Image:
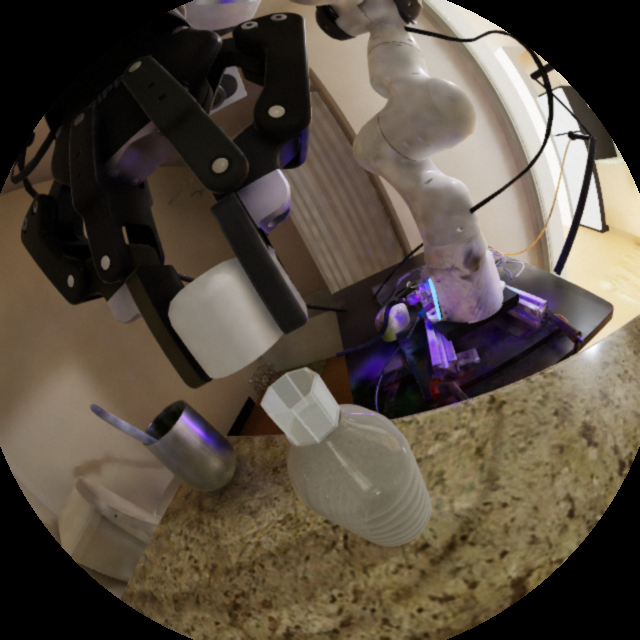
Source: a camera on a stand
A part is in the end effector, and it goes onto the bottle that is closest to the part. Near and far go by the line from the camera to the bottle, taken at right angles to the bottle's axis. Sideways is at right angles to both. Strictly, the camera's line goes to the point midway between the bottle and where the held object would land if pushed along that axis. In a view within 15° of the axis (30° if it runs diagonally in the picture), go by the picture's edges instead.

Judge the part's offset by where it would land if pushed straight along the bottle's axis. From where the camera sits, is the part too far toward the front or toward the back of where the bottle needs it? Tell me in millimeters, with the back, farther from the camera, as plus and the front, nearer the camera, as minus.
-4 mm

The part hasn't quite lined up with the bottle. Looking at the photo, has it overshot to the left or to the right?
It has overshot to the left.
